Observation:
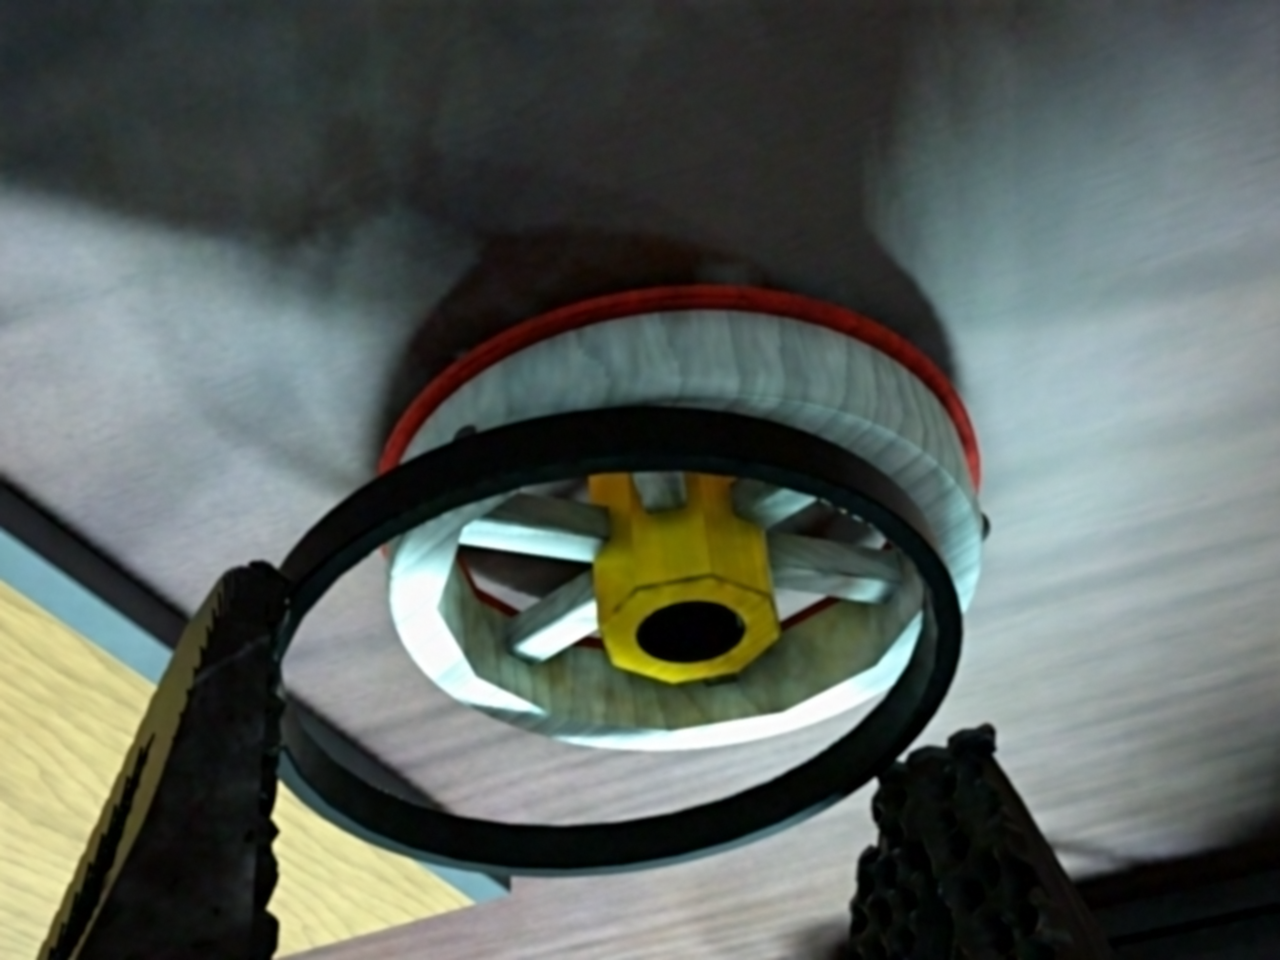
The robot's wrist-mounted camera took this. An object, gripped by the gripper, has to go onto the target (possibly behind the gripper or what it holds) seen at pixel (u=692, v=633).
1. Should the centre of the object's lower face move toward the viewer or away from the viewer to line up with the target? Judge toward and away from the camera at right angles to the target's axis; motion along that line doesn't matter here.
Away
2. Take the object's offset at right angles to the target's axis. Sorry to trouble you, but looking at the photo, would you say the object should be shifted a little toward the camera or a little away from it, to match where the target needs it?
away
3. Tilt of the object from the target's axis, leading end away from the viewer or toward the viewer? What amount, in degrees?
3° away
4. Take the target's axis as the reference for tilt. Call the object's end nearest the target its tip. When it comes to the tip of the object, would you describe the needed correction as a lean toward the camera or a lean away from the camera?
Toward
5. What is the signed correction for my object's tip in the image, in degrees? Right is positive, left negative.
4°
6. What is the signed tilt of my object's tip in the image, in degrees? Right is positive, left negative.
-4°
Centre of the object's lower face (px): (608, 657)
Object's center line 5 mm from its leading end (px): (613, 696)
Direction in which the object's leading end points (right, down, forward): [-0.12, -0.71, 0.69]
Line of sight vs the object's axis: 54°
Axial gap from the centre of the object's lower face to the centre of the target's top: 3.9 mm
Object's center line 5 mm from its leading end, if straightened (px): (610, 698)
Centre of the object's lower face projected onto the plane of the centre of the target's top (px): (607, 626)
